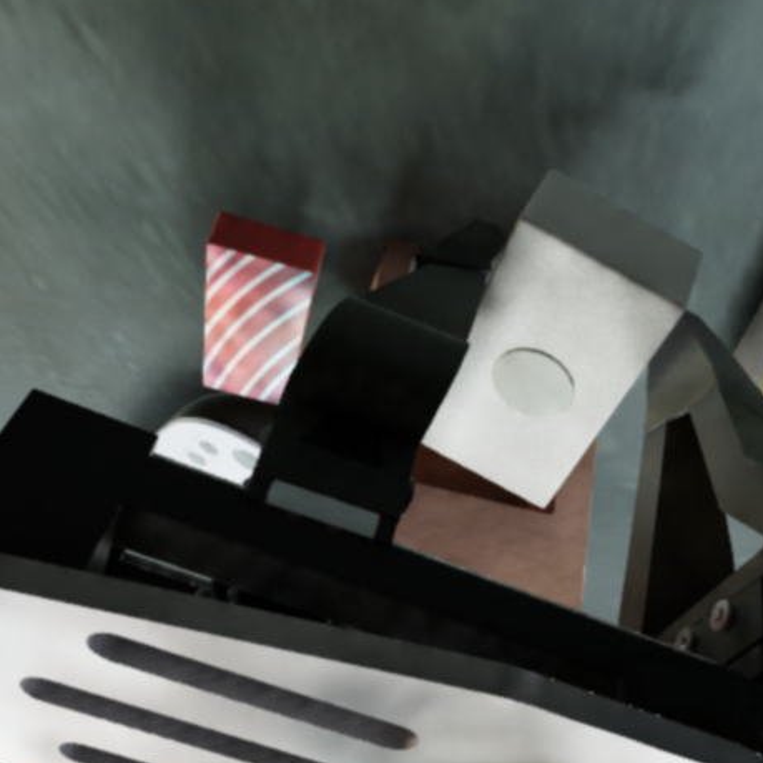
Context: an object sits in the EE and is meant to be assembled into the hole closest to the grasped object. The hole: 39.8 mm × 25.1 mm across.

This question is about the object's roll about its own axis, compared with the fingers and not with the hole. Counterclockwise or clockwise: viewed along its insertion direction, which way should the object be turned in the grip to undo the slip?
It should be turned counterclockwise in the grip.
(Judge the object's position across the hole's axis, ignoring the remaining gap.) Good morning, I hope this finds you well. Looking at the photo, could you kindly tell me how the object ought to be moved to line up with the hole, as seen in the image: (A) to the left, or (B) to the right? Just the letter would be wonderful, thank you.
B
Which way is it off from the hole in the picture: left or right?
Left
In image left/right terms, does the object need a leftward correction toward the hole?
No
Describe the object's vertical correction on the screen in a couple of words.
Move it up
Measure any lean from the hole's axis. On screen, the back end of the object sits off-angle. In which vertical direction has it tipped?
Up
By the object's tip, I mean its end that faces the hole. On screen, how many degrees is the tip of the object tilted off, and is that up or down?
14°, down
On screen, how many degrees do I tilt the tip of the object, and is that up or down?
14°, up
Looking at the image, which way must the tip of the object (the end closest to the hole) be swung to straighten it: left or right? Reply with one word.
right
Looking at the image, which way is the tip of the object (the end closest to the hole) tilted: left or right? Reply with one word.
left
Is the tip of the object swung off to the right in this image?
No.
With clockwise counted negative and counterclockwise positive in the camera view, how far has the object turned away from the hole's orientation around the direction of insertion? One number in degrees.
-18°
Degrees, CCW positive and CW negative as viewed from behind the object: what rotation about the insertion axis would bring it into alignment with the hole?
18°
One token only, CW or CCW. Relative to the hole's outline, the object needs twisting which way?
CCW
